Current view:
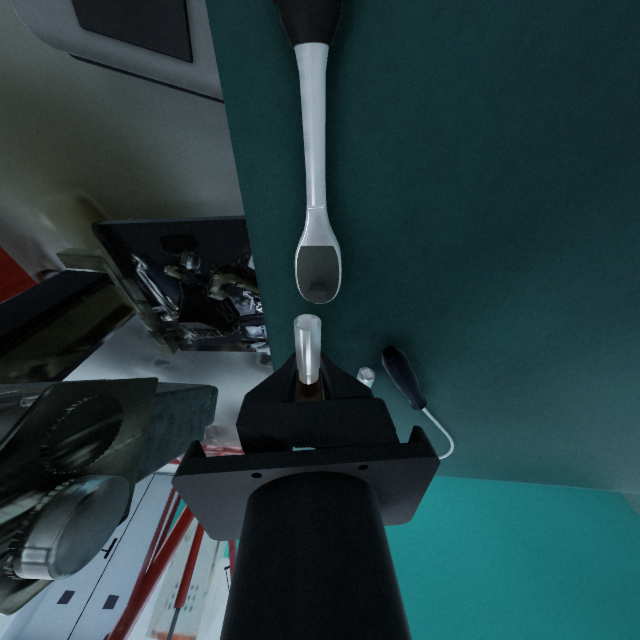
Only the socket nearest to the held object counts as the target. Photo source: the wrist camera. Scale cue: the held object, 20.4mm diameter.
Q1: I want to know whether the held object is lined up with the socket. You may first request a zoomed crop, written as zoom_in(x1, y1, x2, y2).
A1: zoom_in(250, 300, 360, 410)
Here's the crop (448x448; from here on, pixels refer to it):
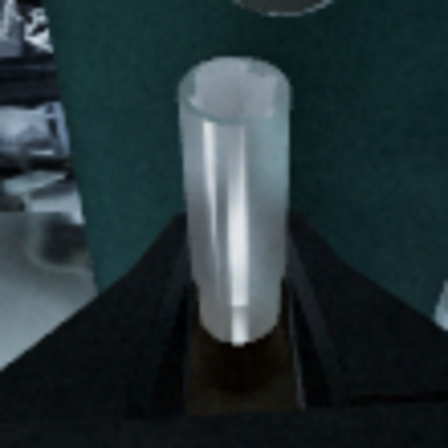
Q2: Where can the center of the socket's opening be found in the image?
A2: (238, 347)
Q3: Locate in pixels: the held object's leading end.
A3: (239, 312)
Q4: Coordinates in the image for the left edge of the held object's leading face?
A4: (200, 313)
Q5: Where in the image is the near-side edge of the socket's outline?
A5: (239, 394)
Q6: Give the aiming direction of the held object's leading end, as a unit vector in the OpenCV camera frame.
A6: [-0.02, 0.80, 0.60]
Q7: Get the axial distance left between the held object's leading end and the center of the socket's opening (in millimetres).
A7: 1.0
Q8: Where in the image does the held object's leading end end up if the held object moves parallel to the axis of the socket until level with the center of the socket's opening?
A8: (239, 314)
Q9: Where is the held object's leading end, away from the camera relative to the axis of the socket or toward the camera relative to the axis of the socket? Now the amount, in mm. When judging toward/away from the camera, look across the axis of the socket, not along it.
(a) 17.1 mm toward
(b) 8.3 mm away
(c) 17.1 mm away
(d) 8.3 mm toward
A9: b
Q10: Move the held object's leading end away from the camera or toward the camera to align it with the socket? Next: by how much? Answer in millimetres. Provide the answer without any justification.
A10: 8.3 mm toward
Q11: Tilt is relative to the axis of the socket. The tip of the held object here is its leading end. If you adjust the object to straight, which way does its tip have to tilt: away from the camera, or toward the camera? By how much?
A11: Away from the camera, 5 degrees
